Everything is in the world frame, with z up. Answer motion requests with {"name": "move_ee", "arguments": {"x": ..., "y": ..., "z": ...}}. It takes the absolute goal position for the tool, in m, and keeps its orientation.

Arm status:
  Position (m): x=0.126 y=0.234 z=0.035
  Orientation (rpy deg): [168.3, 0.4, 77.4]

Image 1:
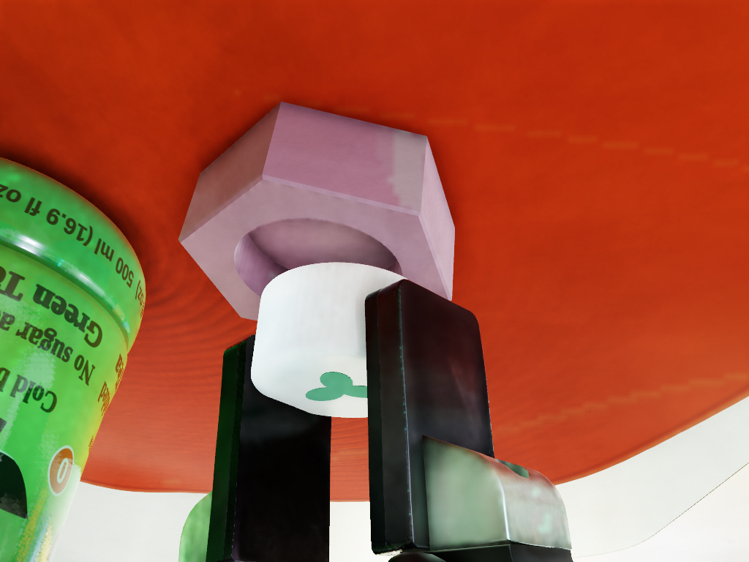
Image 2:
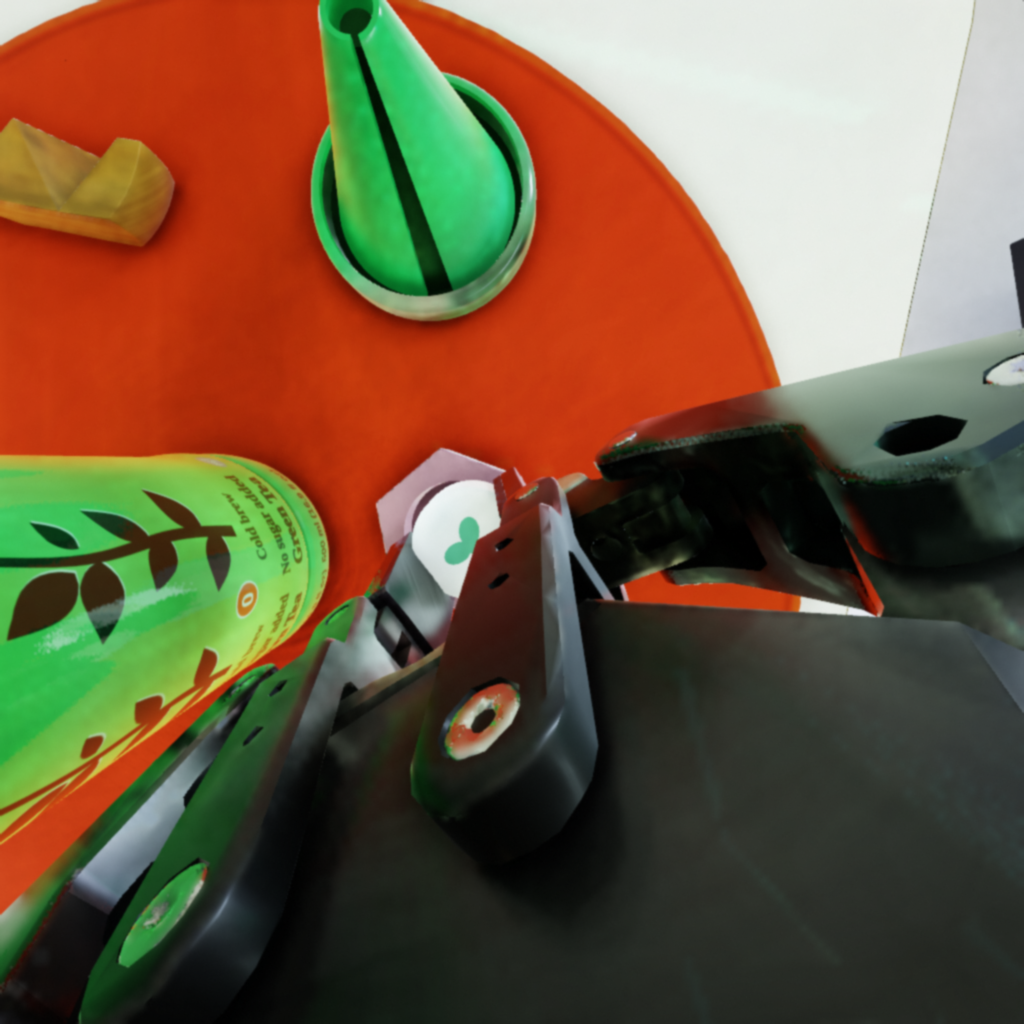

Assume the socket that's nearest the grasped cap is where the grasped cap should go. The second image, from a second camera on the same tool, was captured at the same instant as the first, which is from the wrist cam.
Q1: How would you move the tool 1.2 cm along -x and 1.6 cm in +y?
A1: {"name": "move_ee", "arguments": {"x": 0.114, "y": 0.250, "z": 0.035}}
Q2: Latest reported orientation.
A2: [168.3, 0.4, 77.4]
